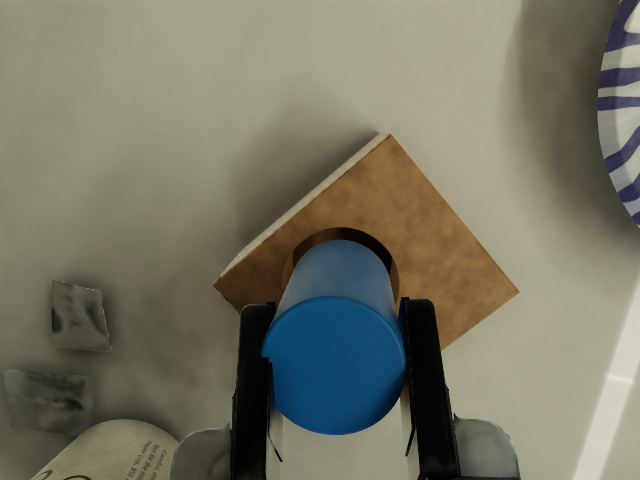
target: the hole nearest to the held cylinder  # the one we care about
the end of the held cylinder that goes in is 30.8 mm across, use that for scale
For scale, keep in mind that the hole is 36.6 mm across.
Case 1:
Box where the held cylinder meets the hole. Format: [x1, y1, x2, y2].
[180, 210, 410, 440]
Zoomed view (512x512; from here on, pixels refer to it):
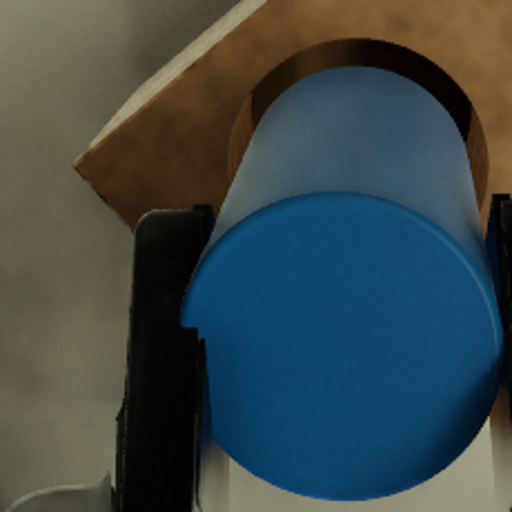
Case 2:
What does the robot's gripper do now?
It's lined up and straight, so push it straight in.
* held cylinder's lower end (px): (357, 174)
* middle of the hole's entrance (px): (357, 167)
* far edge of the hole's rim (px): (350, 290)
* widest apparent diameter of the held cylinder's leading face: 223 px
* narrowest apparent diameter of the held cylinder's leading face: 213 px
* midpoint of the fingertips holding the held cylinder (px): (343, 244)
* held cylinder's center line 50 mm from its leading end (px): (351, 306)
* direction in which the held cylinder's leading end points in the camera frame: [0.05, -0.18, 0.98]
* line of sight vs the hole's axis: 15 degrees
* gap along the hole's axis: 4.9 mm
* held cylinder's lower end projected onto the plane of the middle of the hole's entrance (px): (358, 164)
